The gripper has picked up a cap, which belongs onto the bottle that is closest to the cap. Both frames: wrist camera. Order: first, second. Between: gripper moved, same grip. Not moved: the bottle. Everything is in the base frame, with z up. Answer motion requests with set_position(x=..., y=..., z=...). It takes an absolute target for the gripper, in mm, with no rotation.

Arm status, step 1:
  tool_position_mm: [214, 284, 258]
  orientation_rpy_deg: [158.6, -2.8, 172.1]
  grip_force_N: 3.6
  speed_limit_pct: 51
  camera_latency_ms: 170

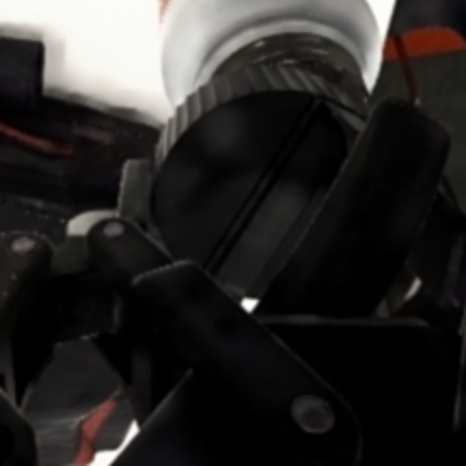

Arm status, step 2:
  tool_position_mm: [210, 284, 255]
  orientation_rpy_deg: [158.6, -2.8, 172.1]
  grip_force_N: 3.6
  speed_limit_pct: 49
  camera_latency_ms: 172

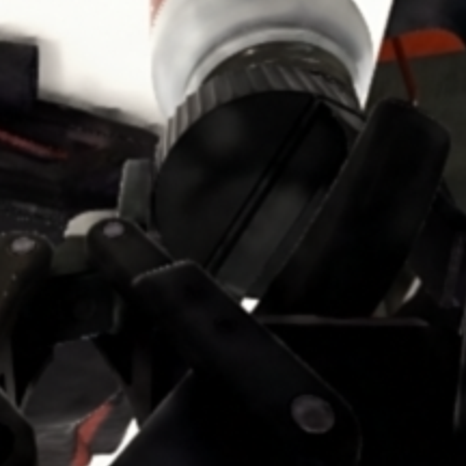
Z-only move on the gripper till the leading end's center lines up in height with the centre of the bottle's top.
set_position(x=210, y=284, z=236)

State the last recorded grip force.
3.6 N

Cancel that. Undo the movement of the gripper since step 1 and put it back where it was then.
set_position(x=214, y=284, z=258)
